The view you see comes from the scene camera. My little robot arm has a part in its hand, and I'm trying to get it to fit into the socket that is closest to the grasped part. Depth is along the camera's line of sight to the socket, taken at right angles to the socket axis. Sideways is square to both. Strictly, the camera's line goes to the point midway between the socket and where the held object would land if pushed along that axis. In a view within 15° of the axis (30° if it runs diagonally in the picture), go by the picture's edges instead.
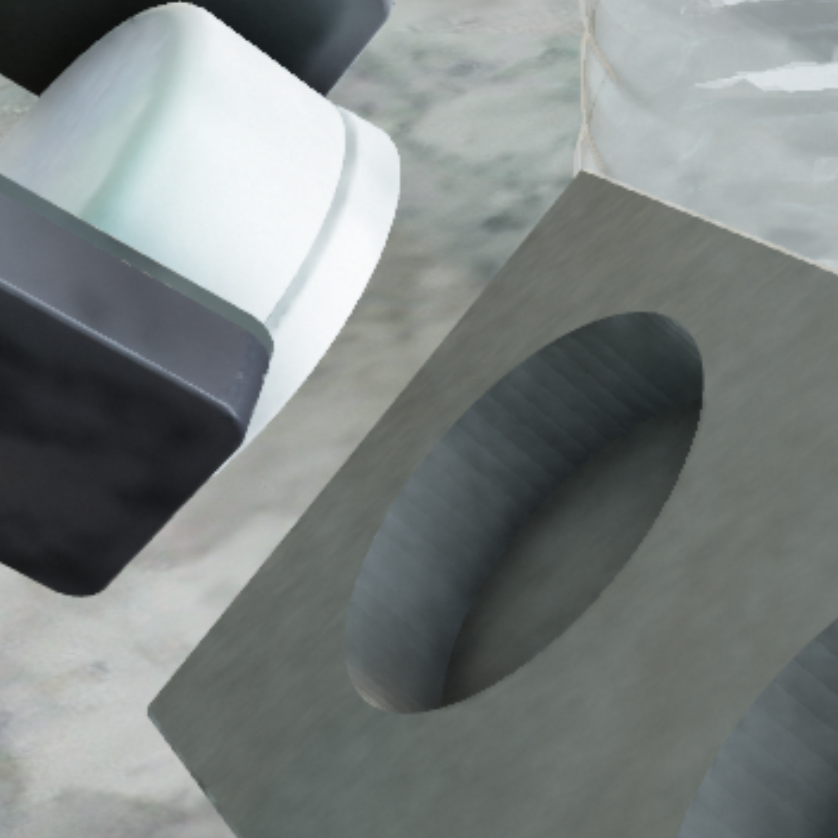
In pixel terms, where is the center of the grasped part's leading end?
(229,328)
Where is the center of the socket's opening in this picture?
(515,509)
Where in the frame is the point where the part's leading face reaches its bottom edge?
(78,519)
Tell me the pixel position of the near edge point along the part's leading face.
(301,389)
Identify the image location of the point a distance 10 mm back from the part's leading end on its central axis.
(102,228)
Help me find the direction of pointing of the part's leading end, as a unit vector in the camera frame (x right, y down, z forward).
[0.76, 0.53, 0.38]
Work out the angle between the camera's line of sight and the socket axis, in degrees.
63
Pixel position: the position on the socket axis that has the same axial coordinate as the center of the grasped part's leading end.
(264,304)
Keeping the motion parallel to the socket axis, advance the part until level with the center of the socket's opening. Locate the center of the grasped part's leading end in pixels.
(478,529)
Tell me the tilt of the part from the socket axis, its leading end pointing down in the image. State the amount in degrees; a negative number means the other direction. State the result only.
-1
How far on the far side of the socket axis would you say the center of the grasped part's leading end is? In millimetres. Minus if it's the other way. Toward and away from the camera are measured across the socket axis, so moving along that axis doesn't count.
2.0
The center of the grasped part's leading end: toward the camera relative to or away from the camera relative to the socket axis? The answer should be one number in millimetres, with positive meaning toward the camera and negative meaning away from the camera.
-2.0
